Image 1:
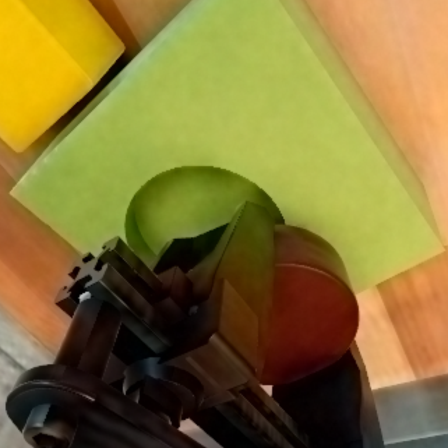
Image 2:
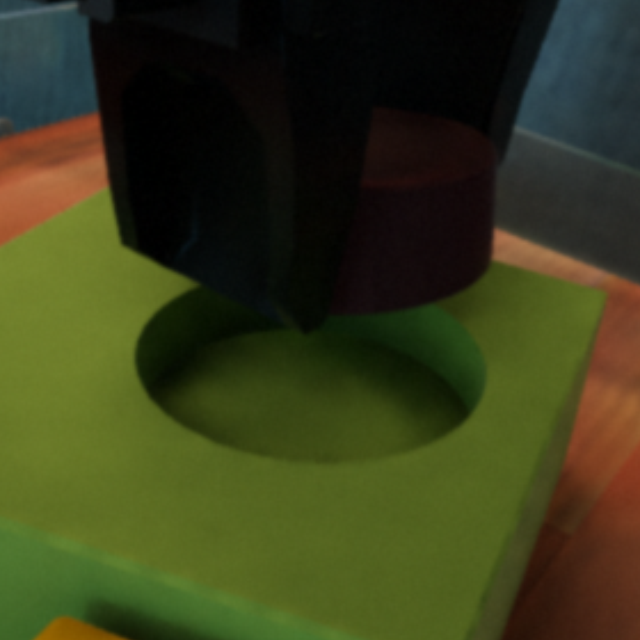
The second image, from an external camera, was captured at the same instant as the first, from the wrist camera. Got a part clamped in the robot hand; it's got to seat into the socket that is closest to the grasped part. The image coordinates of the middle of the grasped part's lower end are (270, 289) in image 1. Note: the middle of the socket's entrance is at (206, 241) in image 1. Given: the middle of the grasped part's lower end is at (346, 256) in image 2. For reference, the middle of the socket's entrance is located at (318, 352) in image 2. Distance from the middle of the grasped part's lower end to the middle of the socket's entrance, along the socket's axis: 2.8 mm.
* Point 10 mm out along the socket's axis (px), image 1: (200, 265)
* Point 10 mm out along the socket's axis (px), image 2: (324, 282)
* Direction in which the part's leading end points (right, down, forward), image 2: [-0.06, 0.90, 0.43]
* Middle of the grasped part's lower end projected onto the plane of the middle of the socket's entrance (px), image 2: (344, 273)
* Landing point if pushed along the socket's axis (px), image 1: (270, 282)
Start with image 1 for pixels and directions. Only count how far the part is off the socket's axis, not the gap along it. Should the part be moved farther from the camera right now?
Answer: No
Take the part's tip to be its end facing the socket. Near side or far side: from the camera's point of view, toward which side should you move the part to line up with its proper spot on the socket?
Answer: Near side
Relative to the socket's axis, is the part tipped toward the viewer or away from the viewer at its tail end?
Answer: Toward
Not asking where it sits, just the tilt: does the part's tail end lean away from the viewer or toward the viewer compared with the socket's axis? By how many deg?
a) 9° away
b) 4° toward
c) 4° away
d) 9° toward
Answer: b
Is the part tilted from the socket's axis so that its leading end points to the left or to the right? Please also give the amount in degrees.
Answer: Left, 8°
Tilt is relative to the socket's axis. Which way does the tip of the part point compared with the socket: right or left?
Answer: Left
